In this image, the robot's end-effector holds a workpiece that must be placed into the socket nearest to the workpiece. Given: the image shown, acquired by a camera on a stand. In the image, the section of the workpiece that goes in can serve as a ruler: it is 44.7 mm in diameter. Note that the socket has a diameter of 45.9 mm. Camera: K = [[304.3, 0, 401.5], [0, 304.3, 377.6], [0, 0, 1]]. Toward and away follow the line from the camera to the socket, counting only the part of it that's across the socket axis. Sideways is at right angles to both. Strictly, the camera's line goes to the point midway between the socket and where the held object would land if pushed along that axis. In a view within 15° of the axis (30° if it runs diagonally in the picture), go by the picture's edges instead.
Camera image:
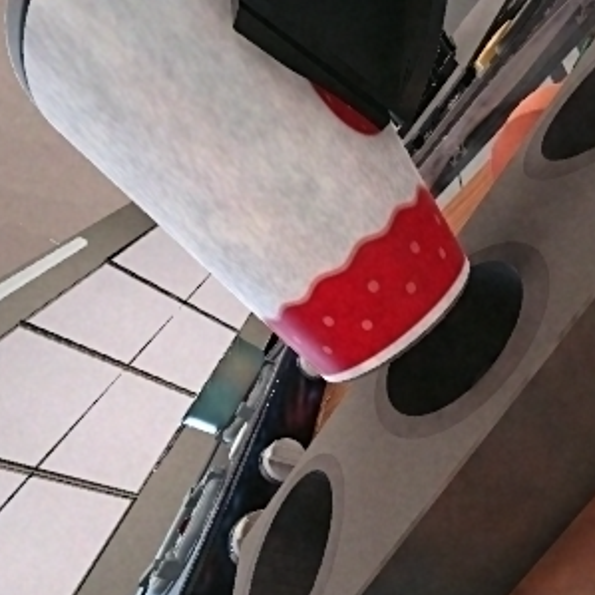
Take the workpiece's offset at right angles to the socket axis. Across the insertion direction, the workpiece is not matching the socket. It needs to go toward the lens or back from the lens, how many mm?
Toward the lens, 2 mm.
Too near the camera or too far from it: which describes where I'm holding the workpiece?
Too far from it.
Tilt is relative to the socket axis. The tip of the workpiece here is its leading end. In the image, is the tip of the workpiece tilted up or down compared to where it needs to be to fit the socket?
down
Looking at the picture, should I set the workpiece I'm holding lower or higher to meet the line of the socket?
higher
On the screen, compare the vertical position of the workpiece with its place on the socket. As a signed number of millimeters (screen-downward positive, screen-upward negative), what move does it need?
-4 mm
